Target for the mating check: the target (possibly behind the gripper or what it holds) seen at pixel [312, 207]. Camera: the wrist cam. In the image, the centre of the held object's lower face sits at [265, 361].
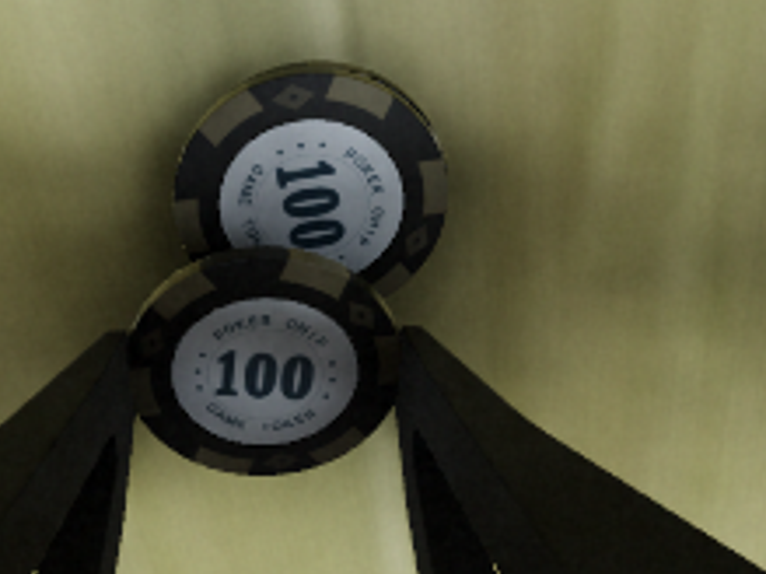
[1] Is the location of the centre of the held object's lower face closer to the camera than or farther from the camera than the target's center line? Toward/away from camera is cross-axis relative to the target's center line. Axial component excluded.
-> Farther
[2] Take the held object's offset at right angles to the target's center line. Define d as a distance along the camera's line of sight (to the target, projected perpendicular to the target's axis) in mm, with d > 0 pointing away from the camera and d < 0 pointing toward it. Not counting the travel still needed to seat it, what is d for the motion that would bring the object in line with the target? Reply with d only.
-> -21.0
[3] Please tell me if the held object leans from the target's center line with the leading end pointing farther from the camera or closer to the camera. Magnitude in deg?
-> Closer, 1 deg
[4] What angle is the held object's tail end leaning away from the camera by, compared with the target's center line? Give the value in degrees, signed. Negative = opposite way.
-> 1
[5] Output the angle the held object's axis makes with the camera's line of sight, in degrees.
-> 39 deg
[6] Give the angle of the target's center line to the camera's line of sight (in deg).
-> 27 deg
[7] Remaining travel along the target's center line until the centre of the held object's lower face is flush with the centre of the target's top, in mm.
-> 8.3 mm
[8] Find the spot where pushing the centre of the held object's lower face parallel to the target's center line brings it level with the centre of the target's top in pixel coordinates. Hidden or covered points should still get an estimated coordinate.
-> [265, 328]
